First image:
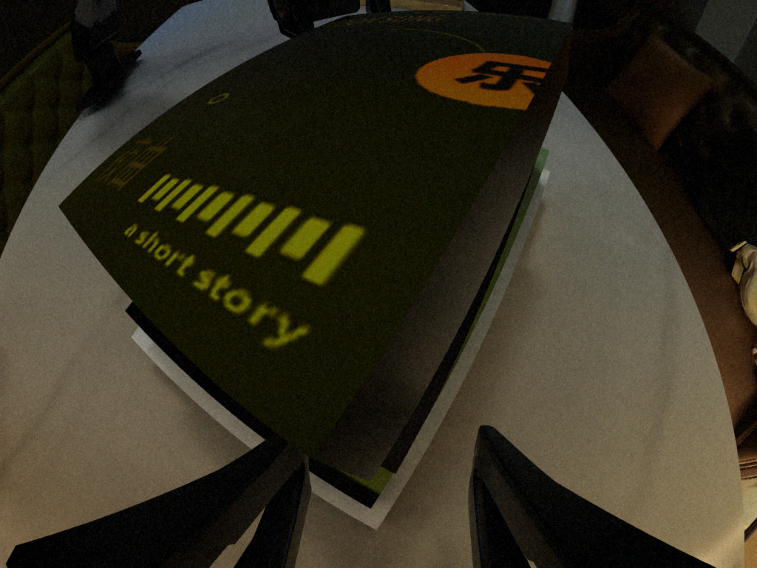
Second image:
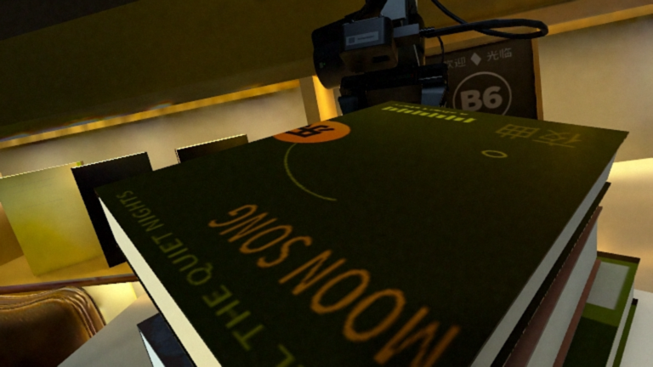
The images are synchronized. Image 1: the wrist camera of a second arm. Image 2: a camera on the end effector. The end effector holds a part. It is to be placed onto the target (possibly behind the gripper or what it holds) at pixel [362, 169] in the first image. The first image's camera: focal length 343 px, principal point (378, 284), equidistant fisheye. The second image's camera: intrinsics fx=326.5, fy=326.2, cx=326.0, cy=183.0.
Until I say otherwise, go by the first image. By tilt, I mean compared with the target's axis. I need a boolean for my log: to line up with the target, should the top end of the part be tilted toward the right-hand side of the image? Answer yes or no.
yes
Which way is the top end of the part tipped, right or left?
It's tipped left.
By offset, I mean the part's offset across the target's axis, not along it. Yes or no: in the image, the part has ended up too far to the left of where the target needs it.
Yes
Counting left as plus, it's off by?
2.1 mm
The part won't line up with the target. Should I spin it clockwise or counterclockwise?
Spin it 2° counterclockwise.
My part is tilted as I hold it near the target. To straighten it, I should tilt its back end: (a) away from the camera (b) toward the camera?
b
